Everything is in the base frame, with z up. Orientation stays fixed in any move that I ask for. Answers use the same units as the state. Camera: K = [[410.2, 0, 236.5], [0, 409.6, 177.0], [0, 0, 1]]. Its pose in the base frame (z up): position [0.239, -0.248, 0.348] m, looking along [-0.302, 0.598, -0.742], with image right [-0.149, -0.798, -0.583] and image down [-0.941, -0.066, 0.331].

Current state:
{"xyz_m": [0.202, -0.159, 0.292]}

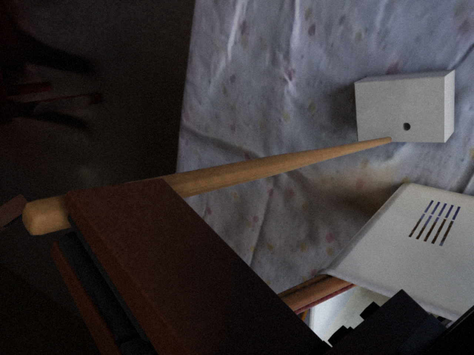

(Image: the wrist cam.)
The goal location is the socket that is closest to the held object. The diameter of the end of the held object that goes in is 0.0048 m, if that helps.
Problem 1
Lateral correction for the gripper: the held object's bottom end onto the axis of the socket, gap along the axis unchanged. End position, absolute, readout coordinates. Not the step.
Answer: [0.203, -0.162, 0.292]
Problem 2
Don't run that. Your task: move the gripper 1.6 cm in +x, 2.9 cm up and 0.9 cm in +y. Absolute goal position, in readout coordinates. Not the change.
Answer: [0.218, -0.150, 0.321]
